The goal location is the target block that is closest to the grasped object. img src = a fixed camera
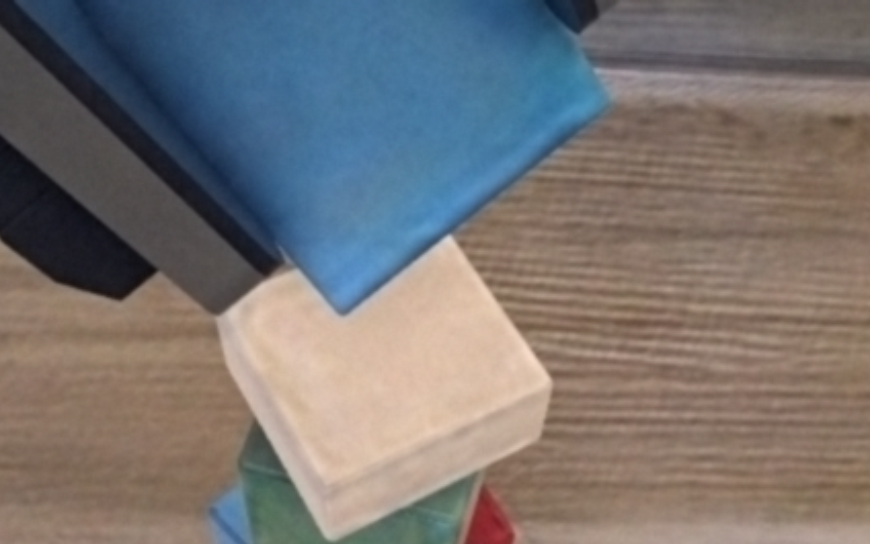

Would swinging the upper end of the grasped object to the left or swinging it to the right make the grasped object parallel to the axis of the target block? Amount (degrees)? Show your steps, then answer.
Bottom at x=388, y=102
10 mm back along its center line: x=347, y=42
If it were straight, that would be at x=390, y=9
The difference has a component of 41.8 px to the left
At about 12.35 px/mm, that's 41.8 / 12.35 = 3.4 mm
Its upper end leans asin(3.4 / 10) = 20° that way, so its bottom points to the right
=> right, 20°
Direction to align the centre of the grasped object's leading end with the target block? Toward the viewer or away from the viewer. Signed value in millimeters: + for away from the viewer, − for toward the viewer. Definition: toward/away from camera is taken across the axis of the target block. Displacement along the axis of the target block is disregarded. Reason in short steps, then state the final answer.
Bottom at x=388, y=102, target block at x=383, y=338
Gap along the axis ≈ 36.2 mm
Pushed straight on, it lands at x=383, y=336
Its miss has a component of 1.9 px away from the viewer
Scale that way ≈ 7.07 px/mm
Offset = 1.9 / 7.07 = 0.3 mm
=> -0.3
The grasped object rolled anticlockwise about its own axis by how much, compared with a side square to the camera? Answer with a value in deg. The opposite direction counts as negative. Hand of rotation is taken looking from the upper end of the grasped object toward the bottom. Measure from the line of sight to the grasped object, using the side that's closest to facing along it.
3
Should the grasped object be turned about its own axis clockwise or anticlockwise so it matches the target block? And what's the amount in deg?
clockwise, 2°
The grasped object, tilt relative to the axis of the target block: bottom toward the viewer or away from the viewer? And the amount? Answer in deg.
away, 18°
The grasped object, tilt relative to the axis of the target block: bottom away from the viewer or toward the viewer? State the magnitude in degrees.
away, 18°
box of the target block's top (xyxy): [209, 206, 560, 491]
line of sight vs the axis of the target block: 35°
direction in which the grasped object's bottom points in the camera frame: [0.26, 0.16, 0.95]
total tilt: 26°
